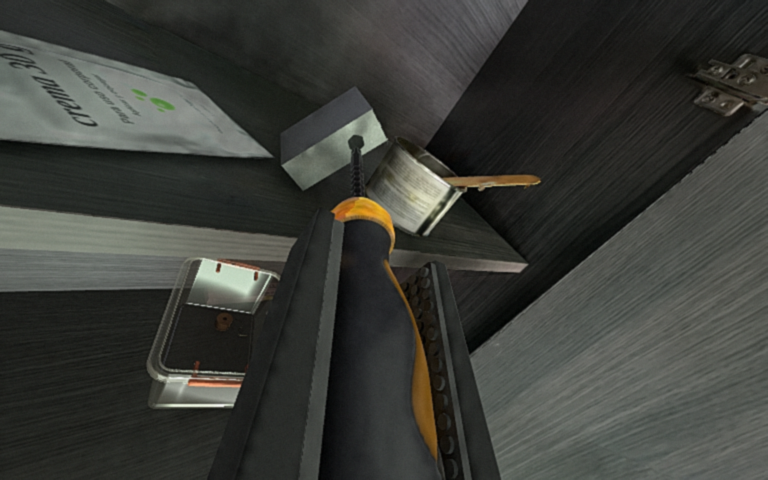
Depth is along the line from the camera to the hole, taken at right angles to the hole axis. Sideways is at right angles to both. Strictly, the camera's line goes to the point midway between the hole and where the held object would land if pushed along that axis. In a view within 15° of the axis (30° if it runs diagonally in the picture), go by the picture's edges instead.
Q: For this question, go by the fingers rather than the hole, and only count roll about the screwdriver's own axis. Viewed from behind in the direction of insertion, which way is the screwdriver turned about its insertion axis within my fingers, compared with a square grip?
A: Clockwise
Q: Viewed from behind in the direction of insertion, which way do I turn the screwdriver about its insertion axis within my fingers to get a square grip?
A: Anticlockwise
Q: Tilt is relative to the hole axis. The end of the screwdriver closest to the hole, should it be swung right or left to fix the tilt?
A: It should be swung left.
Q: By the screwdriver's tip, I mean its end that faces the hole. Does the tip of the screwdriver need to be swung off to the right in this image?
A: No.
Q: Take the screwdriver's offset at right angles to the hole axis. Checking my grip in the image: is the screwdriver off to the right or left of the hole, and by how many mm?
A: Left, 1.1 mm
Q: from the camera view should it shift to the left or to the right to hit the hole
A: to the right
